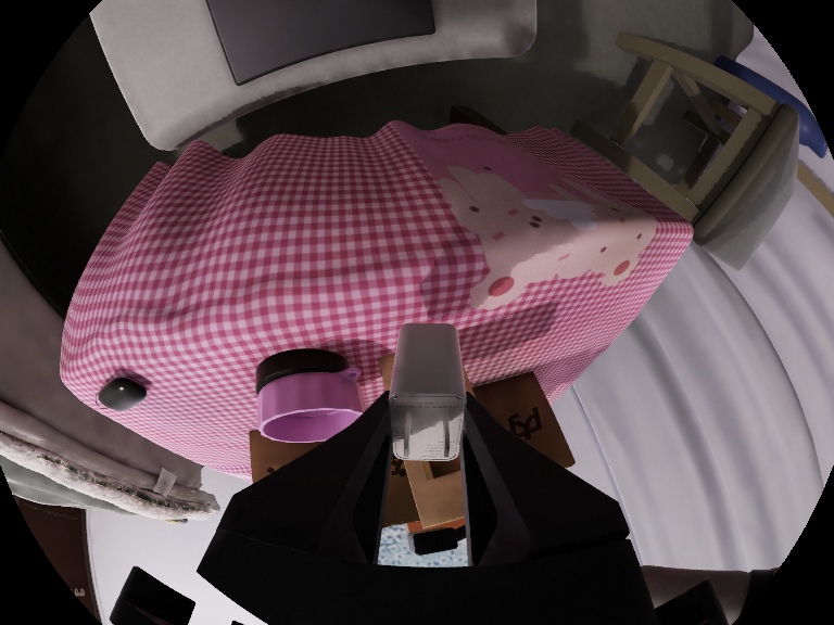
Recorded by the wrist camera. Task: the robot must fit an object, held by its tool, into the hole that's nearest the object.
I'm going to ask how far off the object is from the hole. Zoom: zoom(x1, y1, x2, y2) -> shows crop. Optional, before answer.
zoom(340, 350, 550, 560)
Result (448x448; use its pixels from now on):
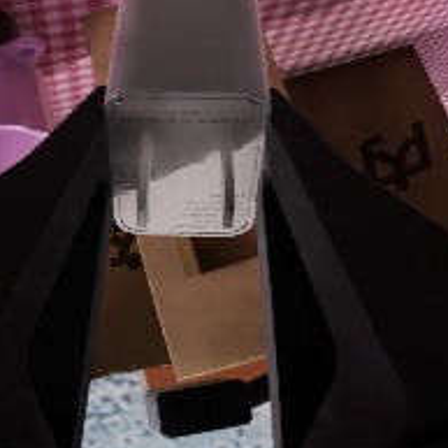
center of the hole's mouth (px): (214,176)
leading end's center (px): (185,151)
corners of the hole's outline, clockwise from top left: (138,113), (240,78), (298,242), (186,278)
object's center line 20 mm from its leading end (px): (187,86)
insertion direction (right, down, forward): [0.22, 0.53, 0.82]

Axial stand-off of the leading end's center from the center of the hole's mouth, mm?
Hard to tell when looking along the axis: about 16 to 34 mm. A look from the side would help.
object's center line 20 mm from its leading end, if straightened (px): (164,129)
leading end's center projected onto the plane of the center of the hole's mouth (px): (208,175)

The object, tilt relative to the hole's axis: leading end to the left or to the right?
left

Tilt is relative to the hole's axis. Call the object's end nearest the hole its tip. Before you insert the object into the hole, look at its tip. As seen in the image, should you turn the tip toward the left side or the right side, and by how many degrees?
The right side, 11 degrees

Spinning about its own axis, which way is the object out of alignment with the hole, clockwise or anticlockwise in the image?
It's out clockwise.

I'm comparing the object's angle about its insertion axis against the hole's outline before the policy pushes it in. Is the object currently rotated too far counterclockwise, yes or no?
No.

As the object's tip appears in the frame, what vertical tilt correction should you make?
Tip tilted up

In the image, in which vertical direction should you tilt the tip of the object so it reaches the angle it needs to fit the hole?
Up
